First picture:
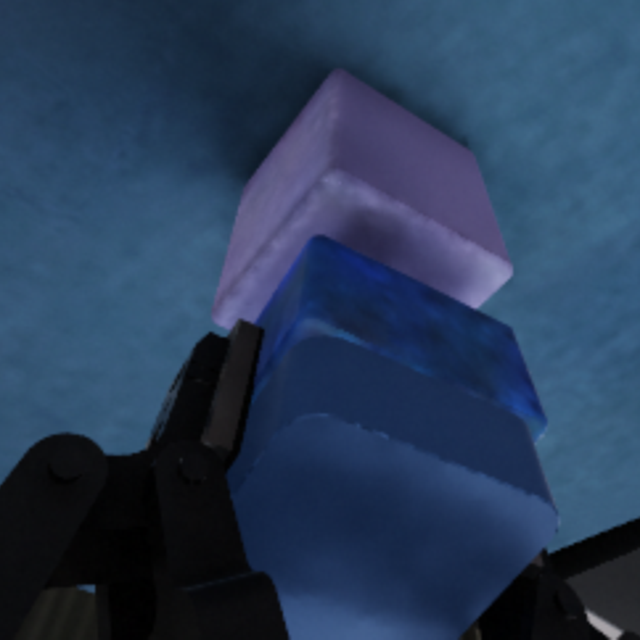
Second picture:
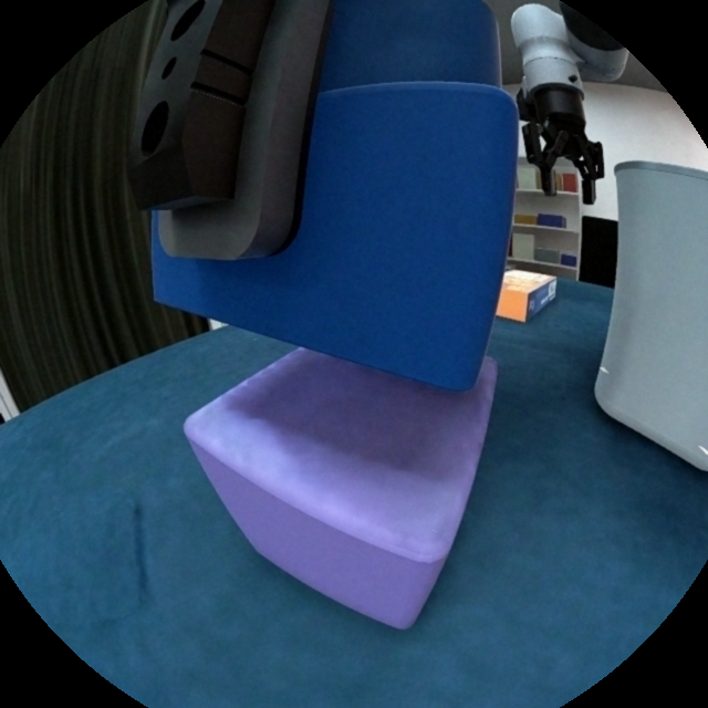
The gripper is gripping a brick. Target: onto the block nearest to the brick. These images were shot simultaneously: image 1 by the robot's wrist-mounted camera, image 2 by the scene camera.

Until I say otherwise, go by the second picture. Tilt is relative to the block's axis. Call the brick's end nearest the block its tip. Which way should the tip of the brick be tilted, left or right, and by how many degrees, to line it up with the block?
Right, 10.4 degrees

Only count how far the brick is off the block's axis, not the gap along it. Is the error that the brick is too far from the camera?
Yes
